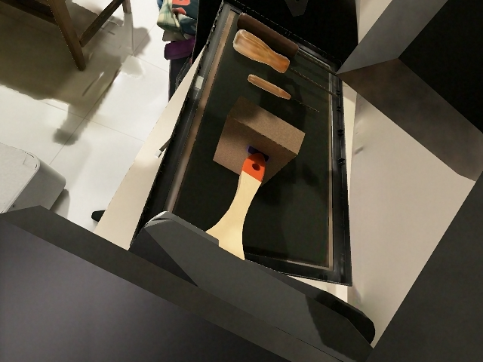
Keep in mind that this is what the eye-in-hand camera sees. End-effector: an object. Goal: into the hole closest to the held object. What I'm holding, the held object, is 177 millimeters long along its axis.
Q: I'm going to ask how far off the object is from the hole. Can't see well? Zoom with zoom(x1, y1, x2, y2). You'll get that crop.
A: zoom(210, 140, 310, 240)
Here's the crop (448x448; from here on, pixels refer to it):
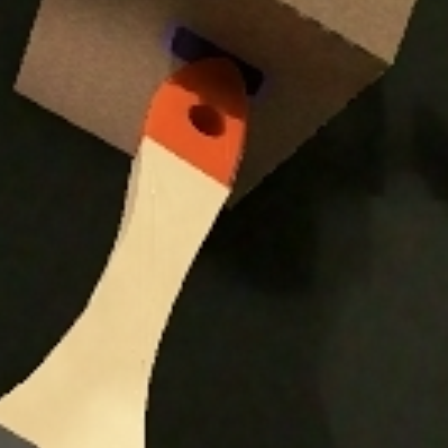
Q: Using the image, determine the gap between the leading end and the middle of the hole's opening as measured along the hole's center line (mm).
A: 0.8 mm
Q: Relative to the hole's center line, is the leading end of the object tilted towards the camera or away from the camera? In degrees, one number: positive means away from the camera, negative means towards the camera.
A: +13
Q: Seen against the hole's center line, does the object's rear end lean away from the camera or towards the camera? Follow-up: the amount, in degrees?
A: Towards, 13°
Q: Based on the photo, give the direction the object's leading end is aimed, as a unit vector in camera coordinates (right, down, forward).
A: [0.36, -0.69, 0.63]
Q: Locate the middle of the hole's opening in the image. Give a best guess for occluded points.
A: (216, 63)
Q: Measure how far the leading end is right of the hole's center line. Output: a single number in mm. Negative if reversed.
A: +2.6
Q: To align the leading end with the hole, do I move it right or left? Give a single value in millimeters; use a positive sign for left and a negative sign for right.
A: +2.6
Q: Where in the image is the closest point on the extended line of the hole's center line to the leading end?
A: (215, 65)
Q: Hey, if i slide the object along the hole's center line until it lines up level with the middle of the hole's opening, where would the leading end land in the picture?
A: (227, 66)
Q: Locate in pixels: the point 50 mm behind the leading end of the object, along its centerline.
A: (150, 224)
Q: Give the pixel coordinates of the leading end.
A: (226, 69)
